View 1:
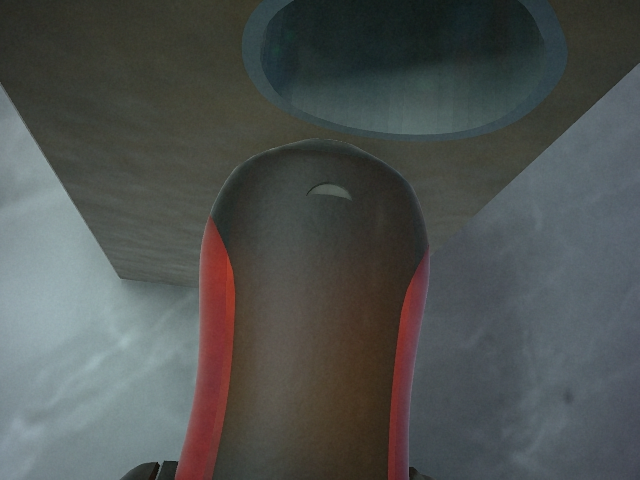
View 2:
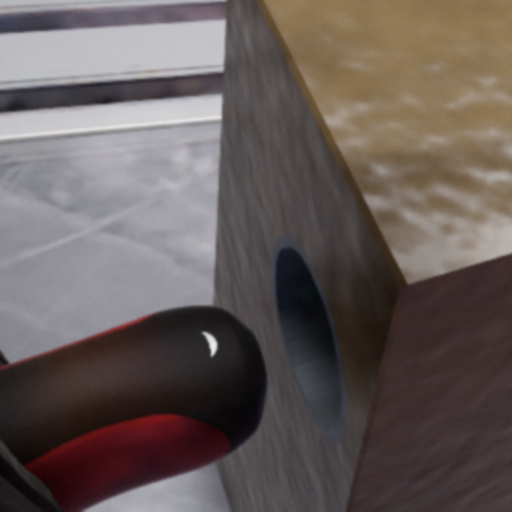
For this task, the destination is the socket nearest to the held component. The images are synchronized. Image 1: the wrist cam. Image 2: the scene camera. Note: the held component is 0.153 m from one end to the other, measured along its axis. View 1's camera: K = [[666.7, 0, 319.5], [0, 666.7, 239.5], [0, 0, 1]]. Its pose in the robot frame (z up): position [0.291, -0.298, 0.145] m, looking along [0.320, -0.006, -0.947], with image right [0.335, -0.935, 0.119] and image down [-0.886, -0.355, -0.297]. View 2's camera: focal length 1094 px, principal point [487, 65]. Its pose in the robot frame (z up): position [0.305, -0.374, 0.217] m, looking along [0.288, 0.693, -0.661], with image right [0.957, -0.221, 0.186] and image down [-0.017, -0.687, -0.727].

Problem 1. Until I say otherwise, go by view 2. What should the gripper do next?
Tilt the held component's back end 3.1 degrees toward the top of the picture and 4.9 degrees to the near side, pivoting on its leading end. Shift the held component 10.3 mm to the near side. Then push it straight in.

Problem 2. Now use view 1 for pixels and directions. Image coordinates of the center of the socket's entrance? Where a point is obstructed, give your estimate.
[400, 69]

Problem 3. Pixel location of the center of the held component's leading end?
[326, 154]

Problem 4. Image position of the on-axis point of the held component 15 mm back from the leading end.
[309, 317]

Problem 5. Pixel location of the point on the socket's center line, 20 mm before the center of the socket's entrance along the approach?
[384, 311]

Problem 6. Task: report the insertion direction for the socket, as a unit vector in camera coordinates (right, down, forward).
[0.10, -0.95, 0.31]

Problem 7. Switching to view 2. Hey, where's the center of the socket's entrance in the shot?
[306, 337]

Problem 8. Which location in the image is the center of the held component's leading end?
[259, 358]

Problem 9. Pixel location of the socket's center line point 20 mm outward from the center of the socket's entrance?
[141, 388]

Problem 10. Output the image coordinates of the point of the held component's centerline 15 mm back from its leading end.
[143, 402]

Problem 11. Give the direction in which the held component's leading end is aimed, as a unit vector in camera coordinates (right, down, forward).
[0.89, -0.26, 0.38]

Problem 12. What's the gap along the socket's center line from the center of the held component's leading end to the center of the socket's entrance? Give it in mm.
4.0 mm

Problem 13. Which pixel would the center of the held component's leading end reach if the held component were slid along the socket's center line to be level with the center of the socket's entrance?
[289, 349]

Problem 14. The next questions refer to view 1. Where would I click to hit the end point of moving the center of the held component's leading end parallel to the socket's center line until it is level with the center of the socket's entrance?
[330, 115]

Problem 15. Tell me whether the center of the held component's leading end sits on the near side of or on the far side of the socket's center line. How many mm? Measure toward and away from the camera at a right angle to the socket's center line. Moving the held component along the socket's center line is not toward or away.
8.6 mm to the far side
